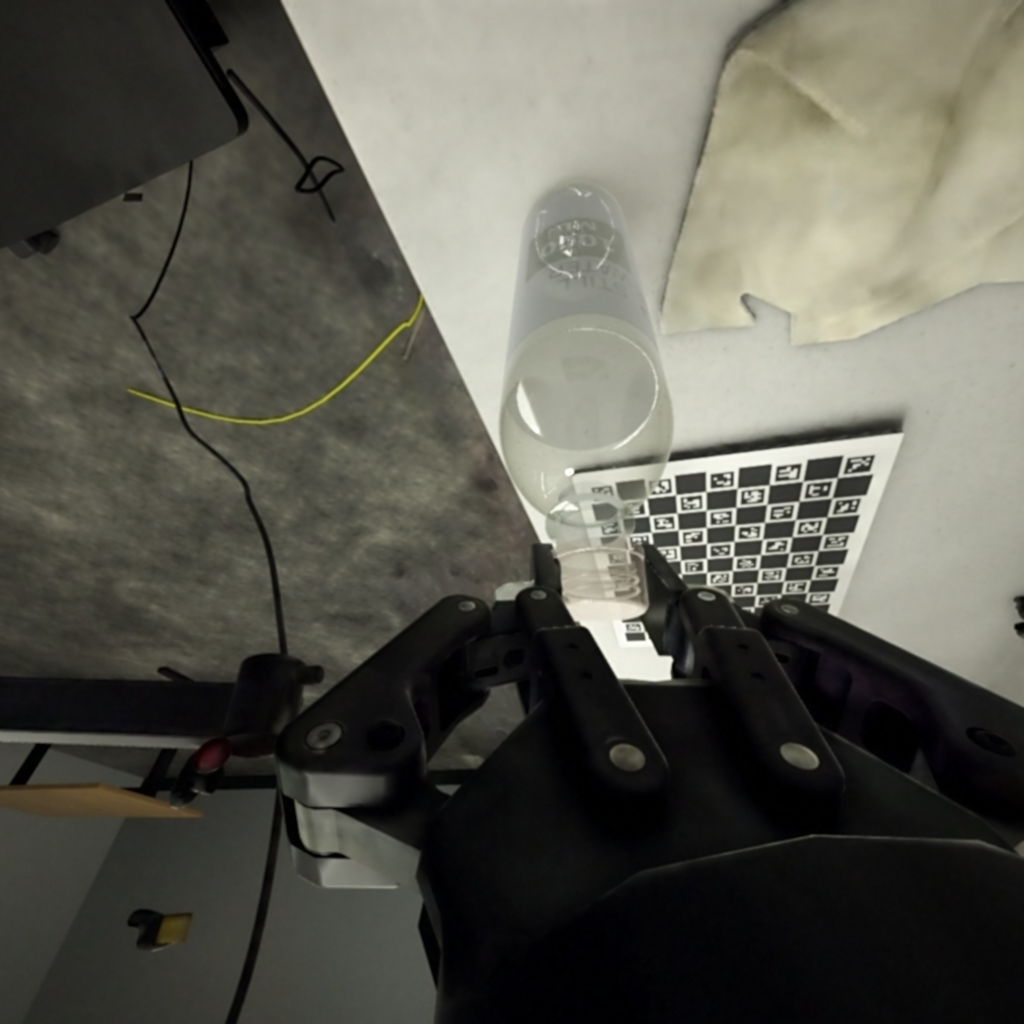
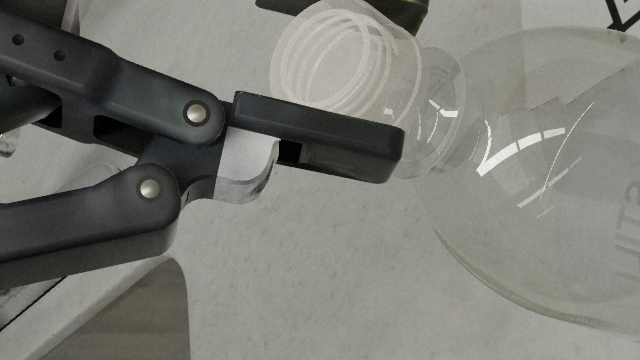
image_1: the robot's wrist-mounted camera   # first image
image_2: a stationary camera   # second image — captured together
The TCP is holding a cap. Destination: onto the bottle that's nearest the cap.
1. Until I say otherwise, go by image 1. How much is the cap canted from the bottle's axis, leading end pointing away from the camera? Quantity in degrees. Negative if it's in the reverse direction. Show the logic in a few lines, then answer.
If it were straight, the cap would be seen about 53° from end-on
It's seen about 71° from end-on
Its rear end leans 71 - 53 = 18° away from the camera, so its leading end points toward the camera
Final answer: -18
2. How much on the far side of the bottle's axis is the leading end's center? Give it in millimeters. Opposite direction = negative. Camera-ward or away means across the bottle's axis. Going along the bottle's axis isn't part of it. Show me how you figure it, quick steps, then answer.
Image 1: leading end at (595, 554), bottle at (589, 529)
Image 2: leading end at (370, 90), bottle at (410, 109)
Let g be the gap along the axis, d the offset away from image 1's camera, and s the offset to the right in image 1
s ≈ 1.5 mm
In image 1 it looks 8.2 mm out along the axis: 0.77 g + 0.64 d = 8.2
In image 2 it looks 9.8 mm out along the axis: 0.81 g - 0.49 d + 0.32 s = 9.8
Solving: g = 11.1 mm, d = -0.6 mm
Final answer: -0.6
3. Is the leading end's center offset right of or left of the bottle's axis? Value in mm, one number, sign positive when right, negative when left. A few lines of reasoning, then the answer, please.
Leading end at (595, 554), bottle at (589, 529)
Gap along the axis ≈ 11.1 mm
Pushed straight on, it lands at (594, 528)
Its miss has a component of 4.5 px right
Scale that way ≈ 2.92 px/mm
Offset = 4.5 / 2.92 = 1.5 mm
Final answer: +1.5
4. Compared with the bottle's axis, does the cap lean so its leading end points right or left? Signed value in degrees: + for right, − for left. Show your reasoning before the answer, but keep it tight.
Leading end at (595, 554)
10 mm back along its center line: (597, 583)
If it were straight, that would be at (597, 579)
The difference has a component of 0.1 px right
At about 3.16 px/mm, that's 0.1 / 3.16 = 0.0 mm
Its rear end leans asin(0.0 / 10) = 0° that way
Final answer: 0
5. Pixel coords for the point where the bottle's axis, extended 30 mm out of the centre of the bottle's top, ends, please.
(594, 604)
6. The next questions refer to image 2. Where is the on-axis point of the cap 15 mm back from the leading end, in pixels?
(333, 64)
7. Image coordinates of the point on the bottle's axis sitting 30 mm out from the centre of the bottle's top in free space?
(305, 70)
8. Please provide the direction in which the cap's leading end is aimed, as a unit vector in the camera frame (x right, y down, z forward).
[0.57, 0.34, 0.75]
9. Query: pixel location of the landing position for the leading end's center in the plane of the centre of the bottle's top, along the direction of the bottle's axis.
(408, 104)
